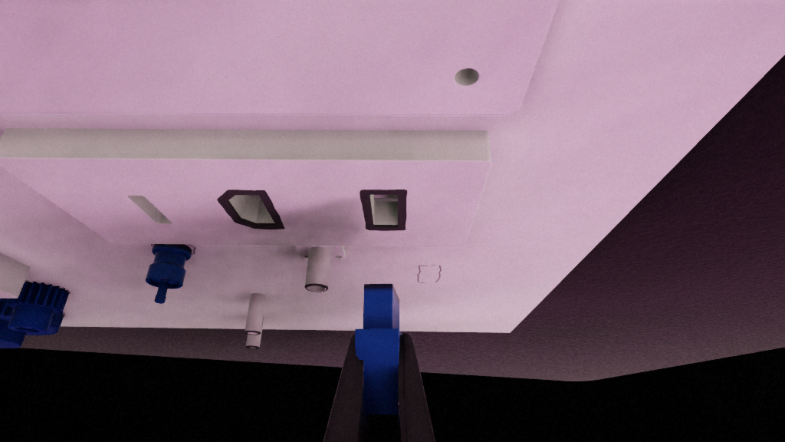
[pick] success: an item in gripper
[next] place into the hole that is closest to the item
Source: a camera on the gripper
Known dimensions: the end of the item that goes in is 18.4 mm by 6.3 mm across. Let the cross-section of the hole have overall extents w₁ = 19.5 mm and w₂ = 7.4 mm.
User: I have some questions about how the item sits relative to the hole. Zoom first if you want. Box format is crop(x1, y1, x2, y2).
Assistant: crop(230, 112, 560, 442)
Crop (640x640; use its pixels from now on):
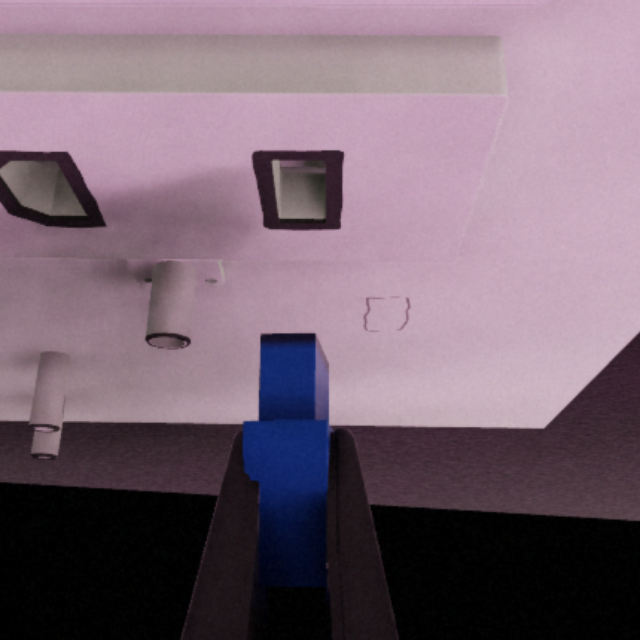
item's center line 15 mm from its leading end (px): [295, 476]

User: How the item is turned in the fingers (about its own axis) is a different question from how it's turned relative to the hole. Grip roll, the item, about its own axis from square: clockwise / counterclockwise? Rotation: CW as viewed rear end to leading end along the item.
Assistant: counterclockwise

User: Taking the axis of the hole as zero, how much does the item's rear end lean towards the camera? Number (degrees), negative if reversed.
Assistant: -5
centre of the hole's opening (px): [300, 194]

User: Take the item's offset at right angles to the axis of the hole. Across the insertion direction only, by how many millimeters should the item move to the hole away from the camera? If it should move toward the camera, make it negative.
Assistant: +5.9 mm

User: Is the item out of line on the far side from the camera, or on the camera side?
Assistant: On the camera side, 5.9 mm.
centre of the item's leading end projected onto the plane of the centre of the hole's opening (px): [302, 174]
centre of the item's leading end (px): [297, 350]
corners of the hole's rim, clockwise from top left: [270, 159], [326, 160], [326, 223], [278, 223]

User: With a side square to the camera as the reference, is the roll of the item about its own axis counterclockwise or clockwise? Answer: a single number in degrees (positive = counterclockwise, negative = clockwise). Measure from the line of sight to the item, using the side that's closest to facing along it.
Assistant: 7
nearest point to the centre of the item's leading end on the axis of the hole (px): [295, 363]
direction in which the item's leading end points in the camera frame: [0.01, -0.93, 0.36]
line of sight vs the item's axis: 78°

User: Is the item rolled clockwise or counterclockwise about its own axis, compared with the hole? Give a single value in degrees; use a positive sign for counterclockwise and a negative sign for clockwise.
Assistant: 5
